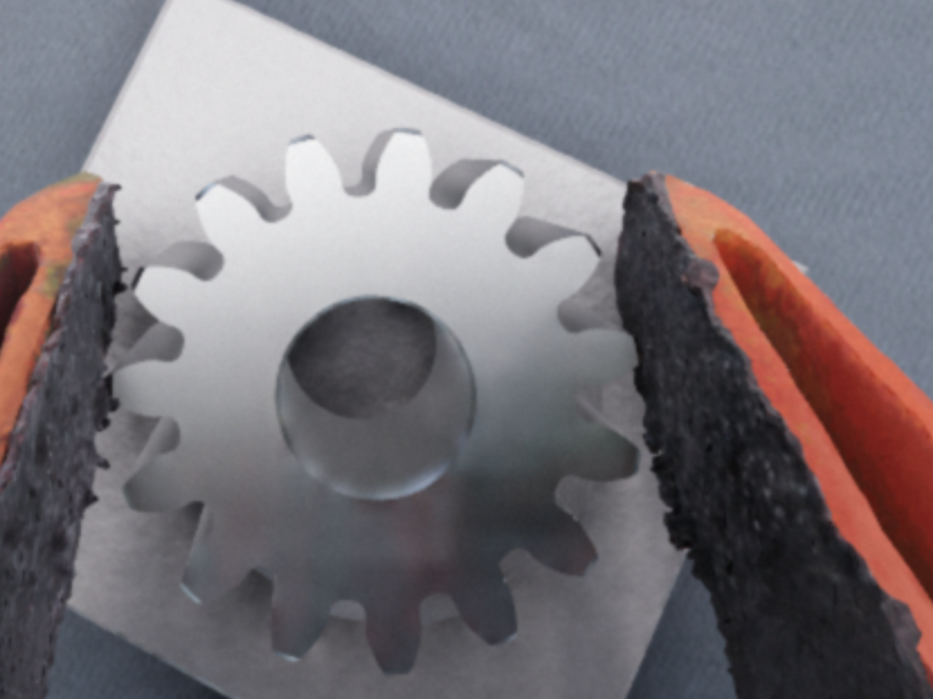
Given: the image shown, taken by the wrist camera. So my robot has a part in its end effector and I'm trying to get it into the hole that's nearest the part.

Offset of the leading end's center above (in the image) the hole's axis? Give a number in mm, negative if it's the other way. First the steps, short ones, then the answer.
Leading end at (360, 341), hole at (390, 403)
Gap along the axis ≈ 5.4 mm
Pushed straight in, it lands at (361, 336)
Its miss has a component of 66.8 px up in the image
Scale that way ≈ 9.77 px/mm
Offset = 66.8 / 9.77 = 6.8 mm
So: 6.8
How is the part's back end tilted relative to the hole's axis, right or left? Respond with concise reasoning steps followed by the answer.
Leading end at (360, 341)
20 mm back along its center line: (371, 382)
If it were straight, that would be at (358, 365)
The difference has a component of 13.3 px right
At about 11.99 px/mm, that's 13.3 / 11.99 = 1.1 mm
Its back end leans asin(1.1 / 20) = 3° that way, so its leading end points left
So: right
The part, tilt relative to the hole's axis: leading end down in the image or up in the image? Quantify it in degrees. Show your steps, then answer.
Leading end at (360, 341)
20 mm back along its center line: (371, 382)
If it were straight, that would be at (358, 365)
The difference has a component of 16.8 px down in the image
At about 12.33 px/mm, that's 16.8 / 12.33 = 1.4 mm
Its back end leans asin(1.4 / 20) = 4° that way, so its leading end points up in the image
So: up, 4°
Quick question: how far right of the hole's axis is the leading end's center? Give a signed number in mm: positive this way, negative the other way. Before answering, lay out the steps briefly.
Leading end at (360, 341), hole at (390, 403)
Gap along the axis ≈ 5.4 mm
Pushed straight in, it lands at (361, 336)
Its miss has a component of 28.8 px left
Scale that way ≈ 9.52 px/mm
Offset = 28.8 / 9.52 = 3.0 mm
So: -3.0
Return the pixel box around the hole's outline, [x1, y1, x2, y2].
[182, 194, 601, 626]
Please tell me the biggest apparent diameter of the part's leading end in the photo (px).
425 px
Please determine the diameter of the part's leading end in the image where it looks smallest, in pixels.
415 px
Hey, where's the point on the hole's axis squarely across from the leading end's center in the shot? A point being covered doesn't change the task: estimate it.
(391, 412)
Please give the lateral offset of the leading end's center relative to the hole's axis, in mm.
7.5 mm
